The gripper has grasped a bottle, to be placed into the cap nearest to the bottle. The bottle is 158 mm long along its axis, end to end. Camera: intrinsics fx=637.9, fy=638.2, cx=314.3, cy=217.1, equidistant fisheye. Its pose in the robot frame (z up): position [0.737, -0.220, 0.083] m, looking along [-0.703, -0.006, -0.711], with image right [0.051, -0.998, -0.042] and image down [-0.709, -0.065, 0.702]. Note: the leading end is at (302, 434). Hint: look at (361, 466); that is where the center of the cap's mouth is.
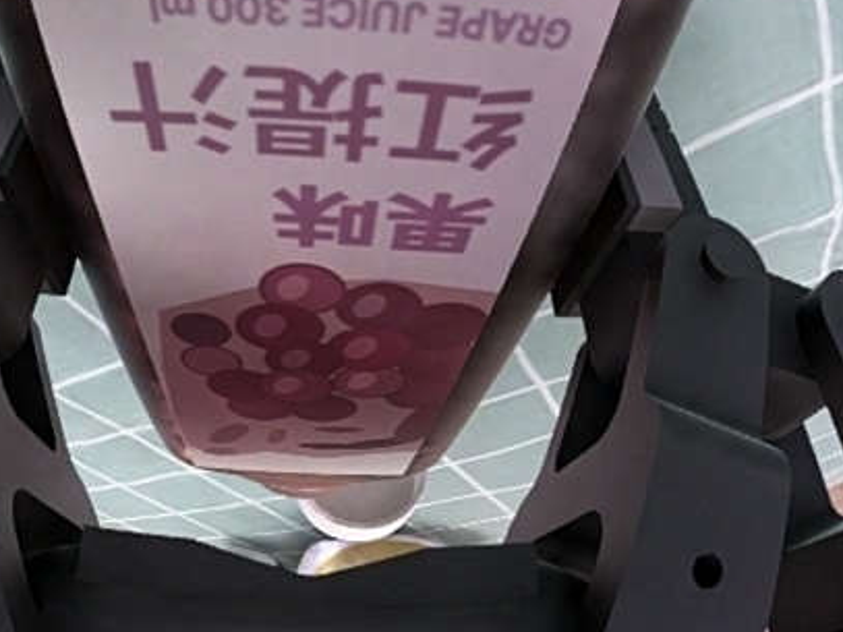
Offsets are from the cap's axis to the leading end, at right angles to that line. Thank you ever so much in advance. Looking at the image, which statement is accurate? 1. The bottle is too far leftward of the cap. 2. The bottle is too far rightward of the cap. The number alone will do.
1
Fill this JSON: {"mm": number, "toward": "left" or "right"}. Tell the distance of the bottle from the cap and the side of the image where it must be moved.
{"mm": 17.9, "toward": "right"}
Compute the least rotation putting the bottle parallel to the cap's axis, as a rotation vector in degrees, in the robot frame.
[0, 6, -1]
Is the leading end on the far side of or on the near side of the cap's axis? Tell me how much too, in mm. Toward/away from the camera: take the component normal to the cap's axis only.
5.3 mm to the near side
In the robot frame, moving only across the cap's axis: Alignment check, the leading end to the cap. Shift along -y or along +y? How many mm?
18.5 mm -y
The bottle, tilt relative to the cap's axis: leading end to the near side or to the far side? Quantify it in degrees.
6.3° to the far side
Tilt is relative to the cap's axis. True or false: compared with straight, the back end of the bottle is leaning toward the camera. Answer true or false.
true
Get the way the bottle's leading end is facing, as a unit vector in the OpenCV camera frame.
[-0.03, 0.63, 0.78]
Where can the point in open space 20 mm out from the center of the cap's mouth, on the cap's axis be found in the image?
(369, 439)
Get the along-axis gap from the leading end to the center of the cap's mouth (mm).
26.3
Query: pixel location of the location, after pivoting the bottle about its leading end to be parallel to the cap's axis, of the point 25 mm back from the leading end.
(306, 388)
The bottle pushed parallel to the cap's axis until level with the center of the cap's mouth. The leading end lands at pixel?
(299, 472)
